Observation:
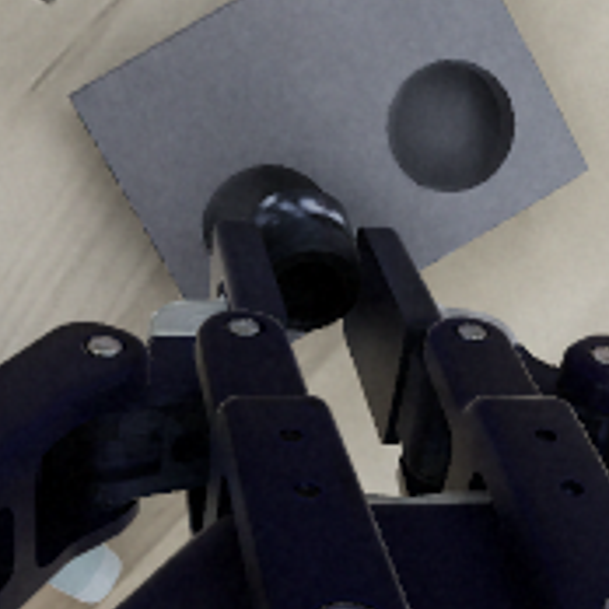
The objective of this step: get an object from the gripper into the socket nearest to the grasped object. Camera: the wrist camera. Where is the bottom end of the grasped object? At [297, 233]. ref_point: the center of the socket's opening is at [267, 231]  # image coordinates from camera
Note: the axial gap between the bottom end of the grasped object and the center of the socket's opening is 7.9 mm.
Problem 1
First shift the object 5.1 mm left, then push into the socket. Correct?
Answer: No. Swing the object's rear end 3° left and 27° up in the image, pivoting on its leading end. Then make that move, and guide it straight in.
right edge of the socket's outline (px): [335, 231]
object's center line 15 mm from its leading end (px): [306, 285]
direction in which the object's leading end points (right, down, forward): [0.03, -0.53, 0.85]
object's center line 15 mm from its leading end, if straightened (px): [304, 247]
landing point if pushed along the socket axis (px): [294, 227]
